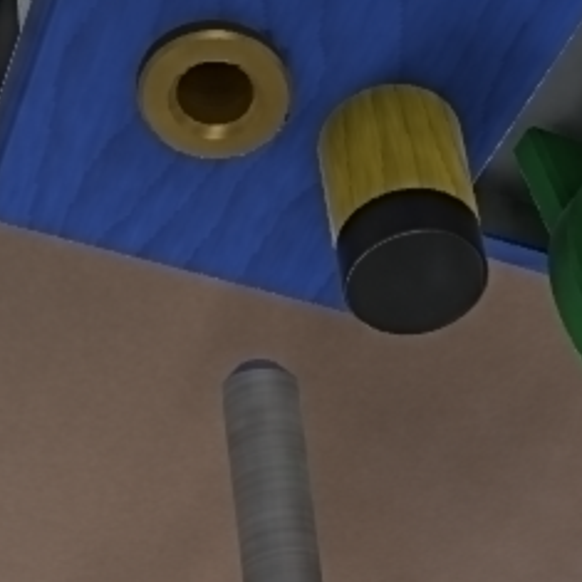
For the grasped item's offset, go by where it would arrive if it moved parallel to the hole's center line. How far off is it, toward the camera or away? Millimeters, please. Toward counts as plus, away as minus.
+1.5 mm
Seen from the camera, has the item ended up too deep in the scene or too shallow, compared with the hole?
Too shallow
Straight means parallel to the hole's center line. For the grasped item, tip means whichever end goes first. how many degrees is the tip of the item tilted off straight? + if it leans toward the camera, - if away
+16°
